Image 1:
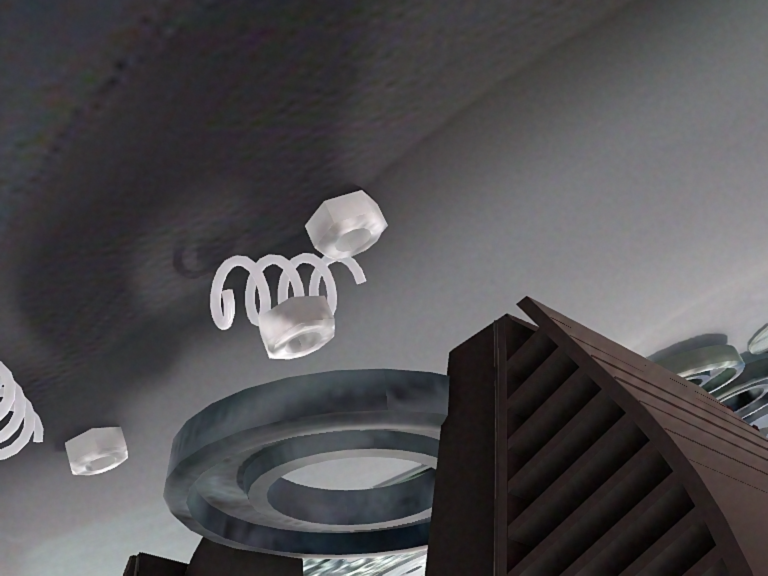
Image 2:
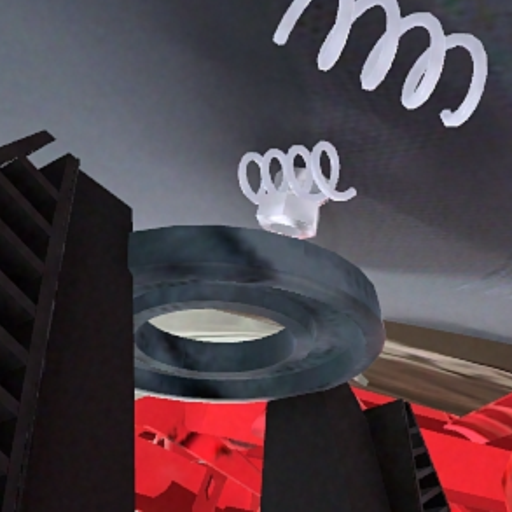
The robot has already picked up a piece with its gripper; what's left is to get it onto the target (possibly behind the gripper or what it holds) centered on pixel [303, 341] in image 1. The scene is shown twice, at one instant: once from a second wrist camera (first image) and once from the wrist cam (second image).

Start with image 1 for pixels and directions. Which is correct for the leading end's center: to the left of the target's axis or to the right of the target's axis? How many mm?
Right, 0.7 mm
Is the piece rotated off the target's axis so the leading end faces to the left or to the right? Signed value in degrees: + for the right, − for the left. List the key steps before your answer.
Leading end at (356, 456)
10 mm back along its center line: (360, 532)
If it were straight, that would be at (386, 529)
The difference has a component of 25.3 px to the left
At about 8.15 px/mm, that's 25.3 / 8.15 = 3.1 mm
Its tail end leans asin(3.1 / 10) = 18° that way, so its leading end points to the right
Answer: 18
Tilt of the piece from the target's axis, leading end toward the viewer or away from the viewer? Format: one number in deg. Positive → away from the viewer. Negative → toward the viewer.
8
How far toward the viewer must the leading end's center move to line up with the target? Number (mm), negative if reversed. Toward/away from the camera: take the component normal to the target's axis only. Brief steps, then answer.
Image 1: leading end at (356, 456), target at (303, 341)
Image 2: leading end at (218, 311), target at (286, 229)
Let g be the gap along the axis, d the offset away from image 1's camera, and s the offset to the right in image 1
s ≈ 0.7 mm
In image 1 it looks 16.3 mm out along the axis: 0.91 g + 0.41 d = 16.3
In image 2 it looks -7.2 mm across the axis (right is positive): -0.98 d - 0.19 s = -7.2
Solving: g = 14.7 mm, d = 7.2 mm
Answer: 7.2
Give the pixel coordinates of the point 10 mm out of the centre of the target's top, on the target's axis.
(331, 409)
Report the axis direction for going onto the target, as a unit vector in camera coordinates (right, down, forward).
[-0.38, -0.82, 0.43]
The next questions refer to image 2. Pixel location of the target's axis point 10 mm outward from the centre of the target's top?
(272, 292)
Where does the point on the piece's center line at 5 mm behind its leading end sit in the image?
(215, 344)
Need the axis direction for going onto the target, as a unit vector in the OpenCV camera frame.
[0.22, -0.90, 0.38]
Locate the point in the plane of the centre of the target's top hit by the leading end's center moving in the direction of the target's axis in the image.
(242, 218)
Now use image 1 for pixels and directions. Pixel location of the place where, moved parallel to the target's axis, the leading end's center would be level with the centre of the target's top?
(316, 359)
